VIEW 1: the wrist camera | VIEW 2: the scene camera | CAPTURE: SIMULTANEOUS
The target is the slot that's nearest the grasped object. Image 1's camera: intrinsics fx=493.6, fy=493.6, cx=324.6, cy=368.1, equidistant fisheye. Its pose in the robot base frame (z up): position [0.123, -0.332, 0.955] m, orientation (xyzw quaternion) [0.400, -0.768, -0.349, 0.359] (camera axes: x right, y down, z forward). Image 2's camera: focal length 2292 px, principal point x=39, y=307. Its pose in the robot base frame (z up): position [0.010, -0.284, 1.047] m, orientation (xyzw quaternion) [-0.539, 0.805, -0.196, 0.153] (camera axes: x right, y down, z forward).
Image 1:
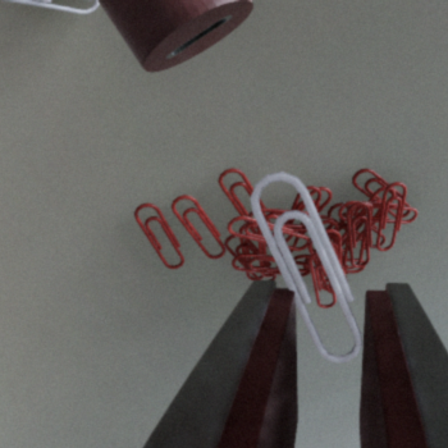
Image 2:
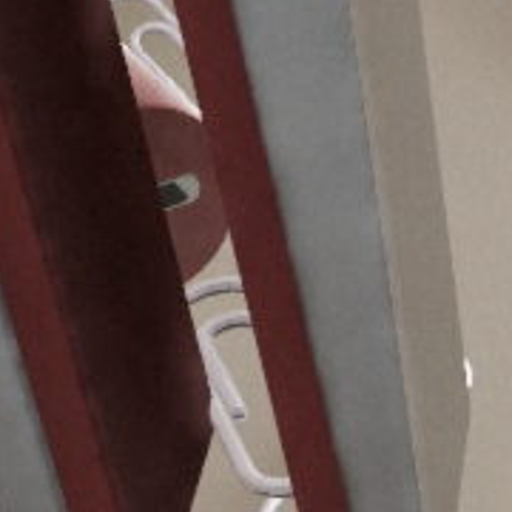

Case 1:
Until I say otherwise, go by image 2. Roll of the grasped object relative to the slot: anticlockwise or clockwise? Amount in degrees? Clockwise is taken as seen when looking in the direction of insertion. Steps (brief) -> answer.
Across its leading end, its midline runs from x=166, y=296 to x=244, y=272
Matched to the slot, that would run from x=166, y=296 to x=244, y=272
So it's rolled about 0°
Answer: 0°
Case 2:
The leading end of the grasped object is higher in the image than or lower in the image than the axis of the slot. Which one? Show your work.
Leading end at x=205, y=284, slot at x=138, y=206
Gap along the axis ≈ 22.5 mm
Pushed straight in, it lands at x=109, y=178
Its miss has a component of 31.6 px toward the top of the picture
Scale that way ≈ 11.28 px/mm
Offset = 31.6 / 11.28 = 2.8 mm
Answer: Higher
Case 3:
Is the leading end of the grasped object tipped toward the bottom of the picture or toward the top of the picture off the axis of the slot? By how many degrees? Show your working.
Leading end at x=205, y=284
10 mm back along its center line: x=238, y=344
If it were straight, that would be at x=255, y=340
The difference has a component of 2.3 px toward the bottom of the picture
At about 12.97 px/mm, that's 2.3 / 12.97 = 0.2 mm
Its tail end leans asin(0.2 / 10) = 1° that way, so its leading end points toward the top of the picture
Answer: 1° up
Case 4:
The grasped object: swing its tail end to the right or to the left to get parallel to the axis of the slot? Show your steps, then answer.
Leading end at x=205, y=284
10 mm back along its center line: x=238, y=344
If it were straight, that would be at x=255, y=340
The difference has a component of 17.1 px to the left
At about 13.52 px/mm, that's 17.1 / 13.52 = 1.3 mm
Its tail end leans asin(1.3 / 10) = 7° that way, so its leading end points to the right
Answer: Right
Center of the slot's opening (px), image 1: x=198, y=36
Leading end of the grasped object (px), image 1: x=267, y=174
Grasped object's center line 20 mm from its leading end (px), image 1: x=325, y=301
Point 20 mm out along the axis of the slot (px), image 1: x=272, y=150
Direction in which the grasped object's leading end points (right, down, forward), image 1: [-0.39, -0.82, -0.42]
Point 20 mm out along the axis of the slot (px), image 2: x=225, y=301
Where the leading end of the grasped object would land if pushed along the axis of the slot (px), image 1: x=180, y=40
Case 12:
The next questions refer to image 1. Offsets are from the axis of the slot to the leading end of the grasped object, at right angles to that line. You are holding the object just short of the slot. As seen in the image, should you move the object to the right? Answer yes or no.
Yes
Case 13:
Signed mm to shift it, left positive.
-2.3 mm
